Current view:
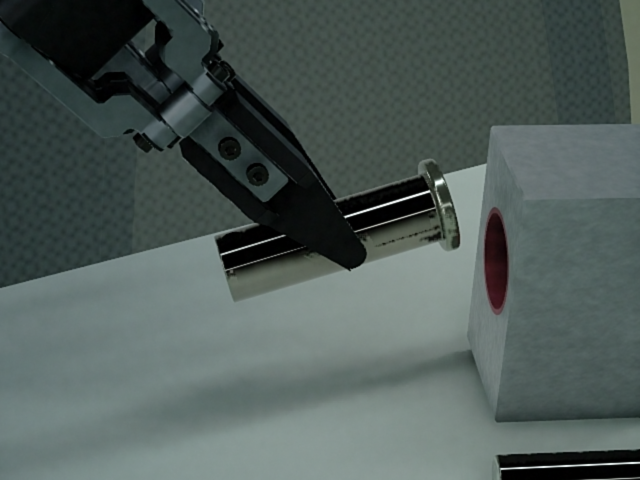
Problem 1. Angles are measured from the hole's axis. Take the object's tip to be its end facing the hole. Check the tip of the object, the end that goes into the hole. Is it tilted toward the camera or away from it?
Toward the camera

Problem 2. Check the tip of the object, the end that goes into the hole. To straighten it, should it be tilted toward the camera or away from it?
Away from it

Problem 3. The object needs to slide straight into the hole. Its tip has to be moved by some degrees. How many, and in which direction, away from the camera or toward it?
2.6 degrees, away from the camera.

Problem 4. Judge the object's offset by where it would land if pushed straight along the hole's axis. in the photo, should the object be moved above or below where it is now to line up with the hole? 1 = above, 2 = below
2

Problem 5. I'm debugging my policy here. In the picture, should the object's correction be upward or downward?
Downward

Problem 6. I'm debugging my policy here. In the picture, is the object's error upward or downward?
Upward

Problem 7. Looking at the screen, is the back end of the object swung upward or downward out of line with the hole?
downward
